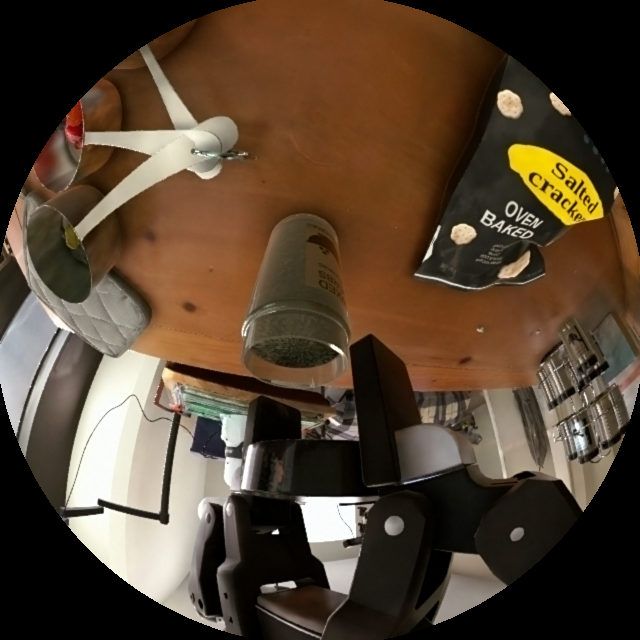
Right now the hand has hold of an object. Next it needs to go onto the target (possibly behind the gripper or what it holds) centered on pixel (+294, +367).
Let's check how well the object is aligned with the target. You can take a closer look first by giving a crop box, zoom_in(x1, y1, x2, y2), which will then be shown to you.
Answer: zoom_in(210, 200, 520, 510)
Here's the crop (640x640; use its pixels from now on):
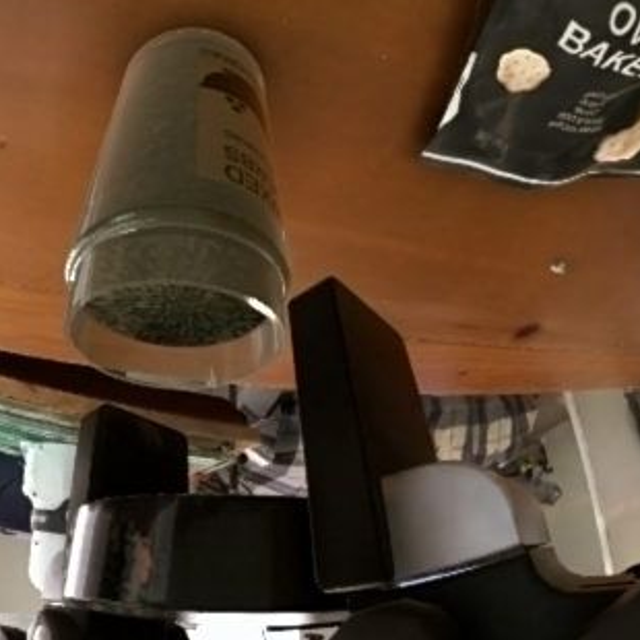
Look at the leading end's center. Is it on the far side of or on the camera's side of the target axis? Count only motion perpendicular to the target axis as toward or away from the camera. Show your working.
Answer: Leading end at (233, 538), target at (173, 346)
Gap along the axis ≈ 34.0 mm
Pushed straight on, it lands at (229, 335)
Its miss has a component of 12.3 px towards the camera
Scale that way ≈ 2.76 px/mm
Offset = 12.3 / 2.76 = 4.5 mm
=> Camera's side
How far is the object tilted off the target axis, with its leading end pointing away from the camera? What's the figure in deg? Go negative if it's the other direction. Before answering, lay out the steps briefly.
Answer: If it were straight, the object would be seen about 85° from end-on
It's seen about 78° from end-on
Its tail end leans 85 - 78 = 7° towards the camera, so its leading end points away from the camera
=> 7
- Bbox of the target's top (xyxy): [62, 280, 284, 389]
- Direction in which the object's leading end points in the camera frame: [0.03, -0.67, 0.75]
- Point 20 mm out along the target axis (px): (168, 454)
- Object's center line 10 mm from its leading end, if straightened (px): (234, 605)
